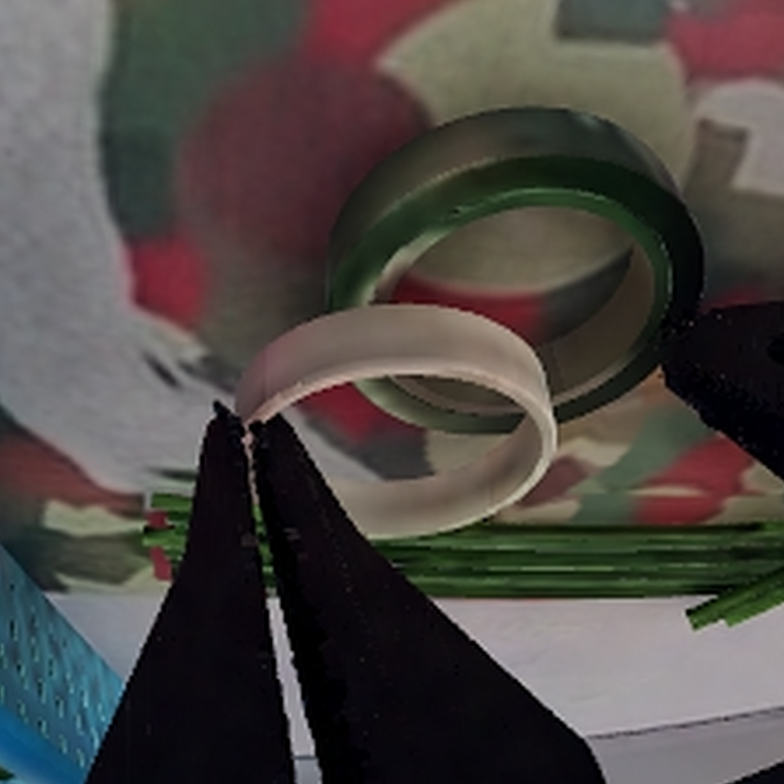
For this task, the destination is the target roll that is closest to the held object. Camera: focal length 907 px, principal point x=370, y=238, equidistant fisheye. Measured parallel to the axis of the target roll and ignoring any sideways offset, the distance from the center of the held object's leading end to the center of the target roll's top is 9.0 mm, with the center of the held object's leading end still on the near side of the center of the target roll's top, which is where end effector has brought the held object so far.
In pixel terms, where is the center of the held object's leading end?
x=391, y=408
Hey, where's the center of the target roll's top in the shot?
x=523, y=316
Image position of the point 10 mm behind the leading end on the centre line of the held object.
x=395, y=461
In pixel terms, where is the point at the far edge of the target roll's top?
x=535, y=434
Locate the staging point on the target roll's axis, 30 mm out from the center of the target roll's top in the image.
x=562, y=466
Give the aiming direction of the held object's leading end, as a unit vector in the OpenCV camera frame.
[-0.05, -0.69, 0.73]
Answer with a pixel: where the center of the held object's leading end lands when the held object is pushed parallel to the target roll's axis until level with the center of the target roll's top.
x=386, y=367
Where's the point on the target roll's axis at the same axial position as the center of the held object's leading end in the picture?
x=534, y=357
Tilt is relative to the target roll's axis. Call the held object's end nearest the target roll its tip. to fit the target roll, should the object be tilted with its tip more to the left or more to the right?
left
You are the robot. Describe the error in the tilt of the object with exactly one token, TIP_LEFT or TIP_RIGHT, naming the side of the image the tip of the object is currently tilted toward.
TIP_RIGHT
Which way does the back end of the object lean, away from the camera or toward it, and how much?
Away from the camera, 4 degrees.
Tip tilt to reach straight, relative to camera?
4° away from the camera.
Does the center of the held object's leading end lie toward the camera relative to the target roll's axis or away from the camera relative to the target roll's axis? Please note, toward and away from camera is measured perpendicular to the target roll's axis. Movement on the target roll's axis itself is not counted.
Away
